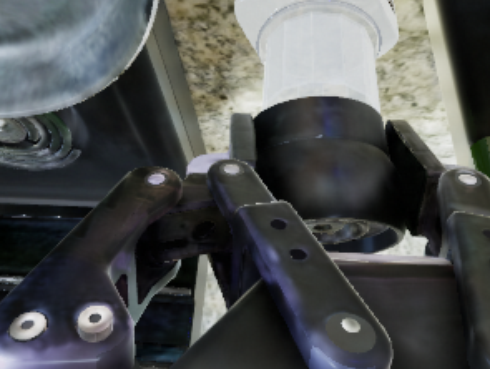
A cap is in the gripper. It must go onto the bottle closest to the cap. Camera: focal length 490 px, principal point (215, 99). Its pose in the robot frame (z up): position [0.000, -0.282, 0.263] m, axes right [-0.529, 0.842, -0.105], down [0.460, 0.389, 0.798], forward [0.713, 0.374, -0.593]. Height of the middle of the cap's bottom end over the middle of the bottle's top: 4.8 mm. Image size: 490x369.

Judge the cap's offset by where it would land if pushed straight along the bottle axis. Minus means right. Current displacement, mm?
1.9 mm
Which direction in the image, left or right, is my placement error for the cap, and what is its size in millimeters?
Left, 1.9 mm
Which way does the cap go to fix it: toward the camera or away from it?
Toward the camera, 1.7 mm.
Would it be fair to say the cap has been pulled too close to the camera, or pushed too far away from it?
pushed
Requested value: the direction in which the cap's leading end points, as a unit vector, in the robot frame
[-0.03, -0.12, -0.99]
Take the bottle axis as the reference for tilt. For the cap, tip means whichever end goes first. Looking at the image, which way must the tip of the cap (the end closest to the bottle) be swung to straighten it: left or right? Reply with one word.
right
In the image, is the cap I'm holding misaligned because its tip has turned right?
No
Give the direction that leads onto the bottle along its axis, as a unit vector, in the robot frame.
[0.00, 0.00, -1.00]
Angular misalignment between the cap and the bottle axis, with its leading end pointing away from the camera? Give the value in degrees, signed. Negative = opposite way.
-6
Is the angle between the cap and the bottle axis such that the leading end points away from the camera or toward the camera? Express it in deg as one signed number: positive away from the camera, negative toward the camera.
-6
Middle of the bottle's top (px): (318, 116)
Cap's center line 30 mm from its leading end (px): (321, 213)
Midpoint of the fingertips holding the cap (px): (315, 137)
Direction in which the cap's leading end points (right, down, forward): [0.02, -0.85, 0.52]
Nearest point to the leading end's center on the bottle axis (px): (319, 127)
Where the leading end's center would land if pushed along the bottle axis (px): (313, 119)
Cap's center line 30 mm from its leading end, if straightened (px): (314, 209)
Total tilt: 7 degrees
